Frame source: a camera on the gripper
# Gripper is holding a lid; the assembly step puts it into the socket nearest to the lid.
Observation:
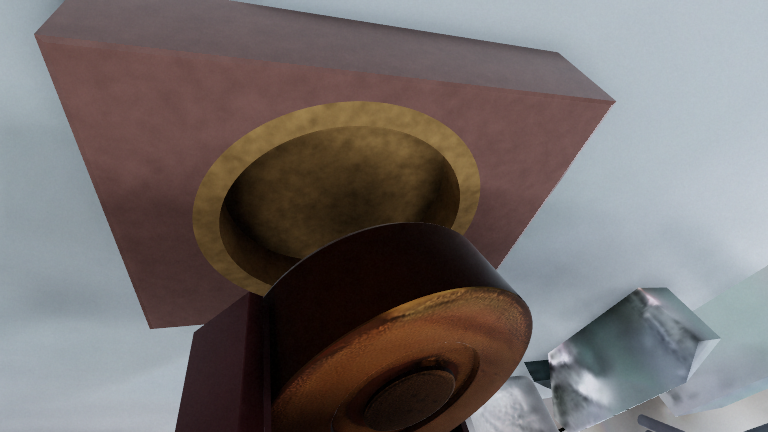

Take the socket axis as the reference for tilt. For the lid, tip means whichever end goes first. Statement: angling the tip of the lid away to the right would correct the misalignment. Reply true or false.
true
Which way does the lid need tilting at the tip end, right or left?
Right
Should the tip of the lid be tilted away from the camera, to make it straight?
No
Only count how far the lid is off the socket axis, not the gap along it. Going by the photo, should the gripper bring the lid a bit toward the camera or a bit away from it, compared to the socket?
A bit toward the camera, 7.9 mm.
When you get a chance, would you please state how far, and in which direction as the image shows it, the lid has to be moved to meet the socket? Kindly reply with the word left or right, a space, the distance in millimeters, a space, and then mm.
left 1.0 mm
